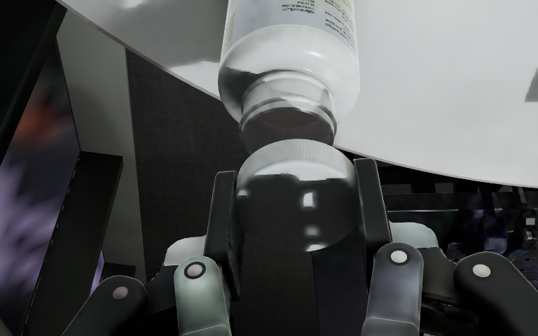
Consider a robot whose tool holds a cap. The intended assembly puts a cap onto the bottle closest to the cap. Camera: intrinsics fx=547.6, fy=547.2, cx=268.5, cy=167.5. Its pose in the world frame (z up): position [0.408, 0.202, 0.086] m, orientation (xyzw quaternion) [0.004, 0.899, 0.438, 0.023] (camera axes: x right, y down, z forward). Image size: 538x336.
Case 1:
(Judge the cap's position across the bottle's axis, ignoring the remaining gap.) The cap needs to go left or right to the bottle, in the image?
Left
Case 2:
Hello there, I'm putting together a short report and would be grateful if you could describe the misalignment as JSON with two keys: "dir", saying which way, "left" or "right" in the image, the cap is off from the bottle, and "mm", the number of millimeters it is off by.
{"dir": "right", "mm": 4}
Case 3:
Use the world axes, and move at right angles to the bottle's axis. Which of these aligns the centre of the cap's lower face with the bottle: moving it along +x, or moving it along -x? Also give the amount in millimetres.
+x, 4 mm
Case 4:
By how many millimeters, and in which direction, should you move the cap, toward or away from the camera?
8 mm away from the camera
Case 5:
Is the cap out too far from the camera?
No
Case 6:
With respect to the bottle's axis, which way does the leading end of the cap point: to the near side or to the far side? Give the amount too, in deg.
Far side, 12°
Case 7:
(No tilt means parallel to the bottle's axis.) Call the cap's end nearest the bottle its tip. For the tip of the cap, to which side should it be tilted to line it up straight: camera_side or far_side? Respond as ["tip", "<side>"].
["tip", "camera_side"]
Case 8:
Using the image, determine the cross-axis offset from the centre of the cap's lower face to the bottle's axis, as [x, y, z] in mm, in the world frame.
[3.8, 7.6, 0.0]
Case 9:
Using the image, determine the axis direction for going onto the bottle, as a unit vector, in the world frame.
[0.00, 0.00, -1.00]
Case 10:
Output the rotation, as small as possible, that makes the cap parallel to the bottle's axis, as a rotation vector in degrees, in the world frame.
[-12, 0, 0]
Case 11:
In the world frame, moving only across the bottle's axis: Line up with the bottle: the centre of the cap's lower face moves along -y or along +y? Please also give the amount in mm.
+y, 8 mm
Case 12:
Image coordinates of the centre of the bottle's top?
(287, 139)
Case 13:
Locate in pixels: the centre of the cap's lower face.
(297, 187)
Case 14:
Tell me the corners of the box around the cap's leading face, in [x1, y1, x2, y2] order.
[236, 138, 359, 229]
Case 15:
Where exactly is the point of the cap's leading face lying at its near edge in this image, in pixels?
(298, 138)
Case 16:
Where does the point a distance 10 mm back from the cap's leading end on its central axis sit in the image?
(297, 208)
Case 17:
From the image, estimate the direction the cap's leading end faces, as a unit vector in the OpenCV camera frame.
[0.04, -0.64, 0.76]
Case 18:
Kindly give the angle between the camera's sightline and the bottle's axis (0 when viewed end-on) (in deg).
49°
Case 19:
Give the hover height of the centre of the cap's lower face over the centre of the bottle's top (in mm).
27 mm
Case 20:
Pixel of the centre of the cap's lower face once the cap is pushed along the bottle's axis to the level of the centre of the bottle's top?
(297, 126)
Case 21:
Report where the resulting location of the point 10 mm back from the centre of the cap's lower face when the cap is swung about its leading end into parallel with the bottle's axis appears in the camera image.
(297, 212)
